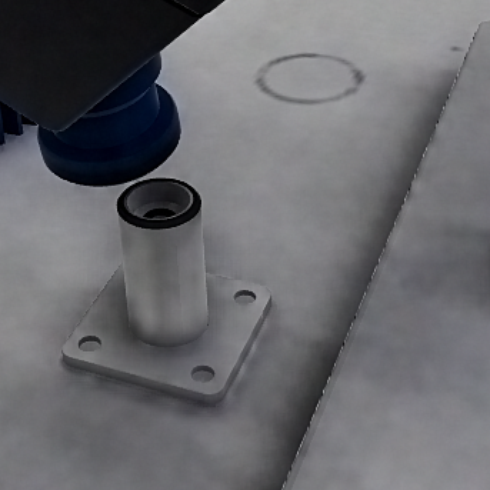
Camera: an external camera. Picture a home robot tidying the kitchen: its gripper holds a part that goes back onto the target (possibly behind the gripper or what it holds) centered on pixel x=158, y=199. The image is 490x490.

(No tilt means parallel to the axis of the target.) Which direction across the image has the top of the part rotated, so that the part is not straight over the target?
Left
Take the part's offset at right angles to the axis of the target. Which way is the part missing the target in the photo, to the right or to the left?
It's missing it to the left.
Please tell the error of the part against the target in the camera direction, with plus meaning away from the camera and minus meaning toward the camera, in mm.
+7.3 mm
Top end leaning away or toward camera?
toward
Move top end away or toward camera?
away
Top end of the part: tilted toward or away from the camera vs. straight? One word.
toward
